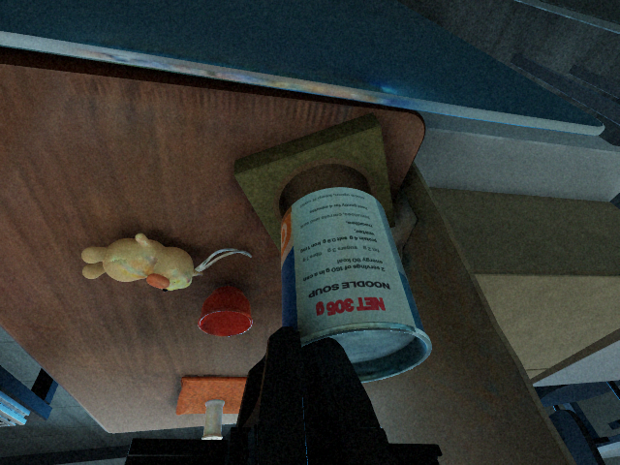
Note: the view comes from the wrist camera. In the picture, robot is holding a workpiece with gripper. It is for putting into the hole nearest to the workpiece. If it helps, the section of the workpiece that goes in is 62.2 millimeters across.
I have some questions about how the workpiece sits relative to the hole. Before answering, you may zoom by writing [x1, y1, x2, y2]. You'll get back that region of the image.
[190, 90, 490, 390]
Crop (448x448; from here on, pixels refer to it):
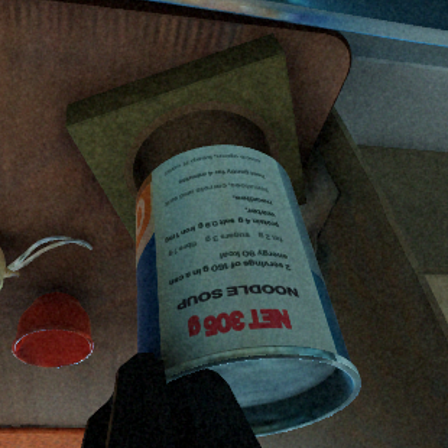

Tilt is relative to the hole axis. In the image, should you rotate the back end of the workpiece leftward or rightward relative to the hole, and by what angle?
Rightward, 3°

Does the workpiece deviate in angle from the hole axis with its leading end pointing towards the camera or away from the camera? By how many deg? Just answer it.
Towards, 2°

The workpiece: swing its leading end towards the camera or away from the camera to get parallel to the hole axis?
Away

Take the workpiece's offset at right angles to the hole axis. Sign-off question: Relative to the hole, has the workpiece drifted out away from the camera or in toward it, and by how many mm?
In toward the camera, 5.7 mm

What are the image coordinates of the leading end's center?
(213, 204)

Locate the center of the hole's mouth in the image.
(202, 169)

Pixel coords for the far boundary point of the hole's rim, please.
(214, 215)

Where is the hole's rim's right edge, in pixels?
(271, 152)

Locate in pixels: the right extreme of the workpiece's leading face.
(291, 189)

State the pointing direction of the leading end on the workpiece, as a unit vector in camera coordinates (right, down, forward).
[-0.07, -0.74, 0.67]

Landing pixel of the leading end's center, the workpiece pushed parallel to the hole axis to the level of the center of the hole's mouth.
(202, 159)

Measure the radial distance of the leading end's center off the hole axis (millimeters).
5.7 mm
